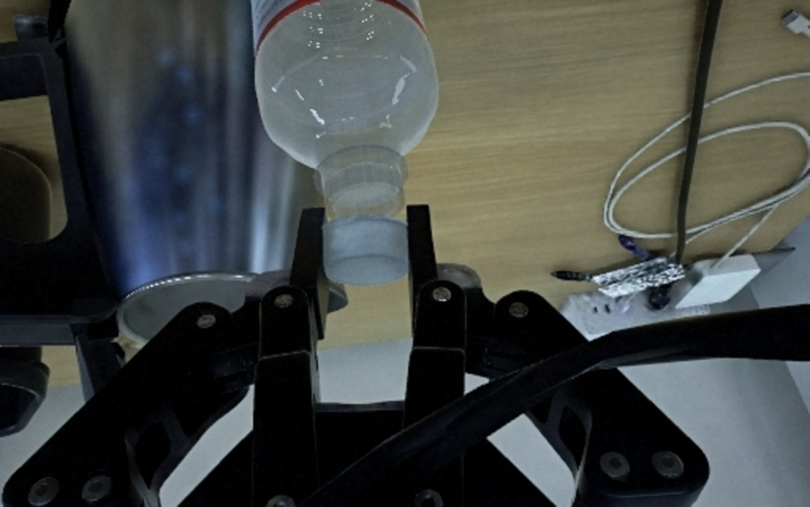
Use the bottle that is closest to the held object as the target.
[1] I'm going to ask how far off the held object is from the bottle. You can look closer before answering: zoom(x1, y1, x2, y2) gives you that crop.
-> zoom(280, 140, 440, 300)
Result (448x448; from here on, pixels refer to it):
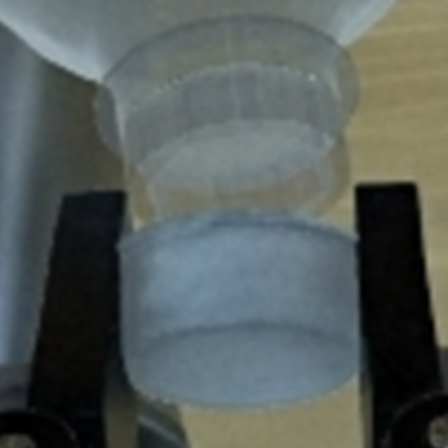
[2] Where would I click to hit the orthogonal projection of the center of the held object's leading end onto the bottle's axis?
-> (255, 274)
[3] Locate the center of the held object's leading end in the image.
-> (240, 265)
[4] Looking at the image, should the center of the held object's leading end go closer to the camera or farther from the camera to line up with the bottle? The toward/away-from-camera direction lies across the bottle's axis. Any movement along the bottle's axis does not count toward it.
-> Farther
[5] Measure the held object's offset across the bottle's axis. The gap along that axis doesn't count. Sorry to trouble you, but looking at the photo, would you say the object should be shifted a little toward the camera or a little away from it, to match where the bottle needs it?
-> away
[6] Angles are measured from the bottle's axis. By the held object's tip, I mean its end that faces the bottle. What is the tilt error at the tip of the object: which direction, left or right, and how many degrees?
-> Right, 6°
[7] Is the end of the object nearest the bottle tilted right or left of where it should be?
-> right
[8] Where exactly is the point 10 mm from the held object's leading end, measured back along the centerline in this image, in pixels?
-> (242, 351)
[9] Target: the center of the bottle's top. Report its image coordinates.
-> (241, 187)
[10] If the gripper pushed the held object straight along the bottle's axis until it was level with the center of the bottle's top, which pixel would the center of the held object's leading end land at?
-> (226, 177)
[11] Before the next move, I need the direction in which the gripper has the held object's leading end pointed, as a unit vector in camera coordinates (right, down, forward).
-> [-0.05, -0.92, 0.38]
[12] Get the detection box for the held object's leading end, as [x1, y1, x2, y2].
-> [104, 206, 373, 316]
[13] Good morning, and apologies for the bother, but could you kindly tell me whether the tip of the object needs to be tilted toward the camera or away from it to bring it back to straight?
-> Away
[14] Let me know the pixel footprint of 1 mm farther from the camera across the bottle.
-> 4.9
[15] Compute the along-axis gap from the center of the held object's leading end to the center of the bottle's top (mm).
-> 11 mm
